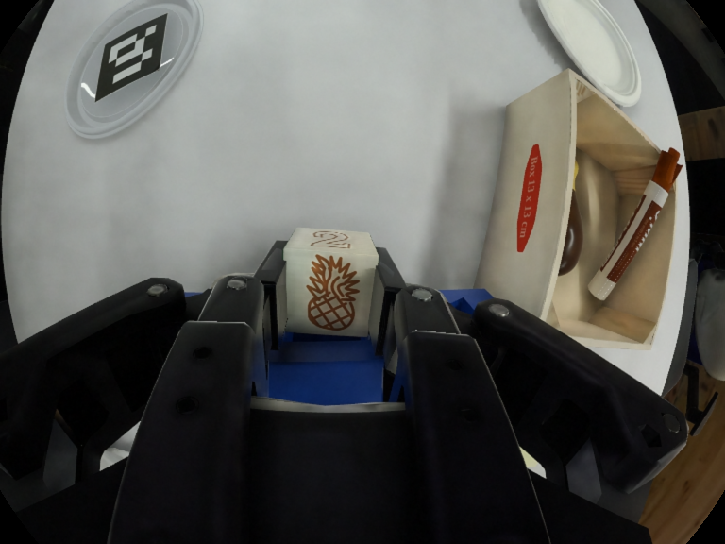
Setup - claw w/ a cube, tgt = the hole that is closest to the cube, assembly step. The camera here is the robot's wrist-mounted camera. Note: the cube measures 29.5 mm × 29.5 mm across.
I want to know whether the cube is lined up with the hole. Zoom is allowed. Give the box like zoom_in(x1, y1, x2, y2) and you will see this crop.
zoom_in(250, 170, 440, 360)
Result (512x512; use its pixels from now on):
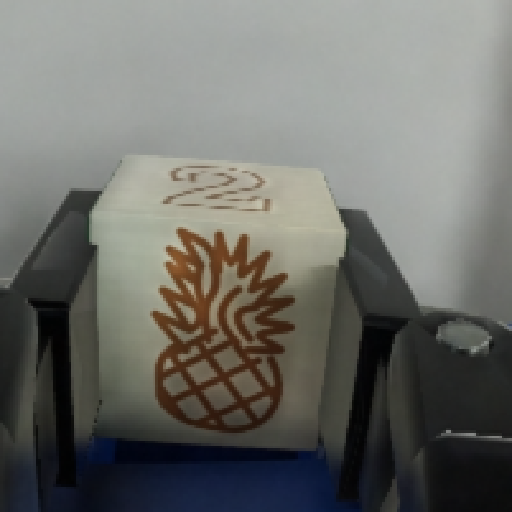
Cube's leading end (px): (207, 389)
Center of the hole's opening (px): (204, 398)
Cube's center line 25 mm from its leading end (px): (218, 220)
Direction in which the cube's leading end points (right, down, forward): [-0.11, 0.93, 0.36]
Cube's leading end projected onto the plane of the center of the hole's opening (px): (207, 398)
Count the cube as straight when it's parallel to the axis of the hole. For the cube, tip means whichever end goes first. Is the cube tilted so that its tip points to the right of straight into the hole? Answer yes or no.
no
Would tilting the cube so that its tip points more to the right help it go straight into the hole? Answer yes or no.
yes
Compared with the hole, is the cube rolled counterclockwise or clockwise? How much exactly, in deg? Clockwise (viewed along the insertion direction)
Clockwise, 3°
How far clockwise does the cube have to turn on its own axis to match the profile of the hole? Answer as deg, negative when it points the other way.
-3
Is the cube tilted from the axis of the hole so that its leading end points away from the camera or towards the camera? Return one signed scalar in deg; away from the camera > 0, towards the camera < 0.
-2
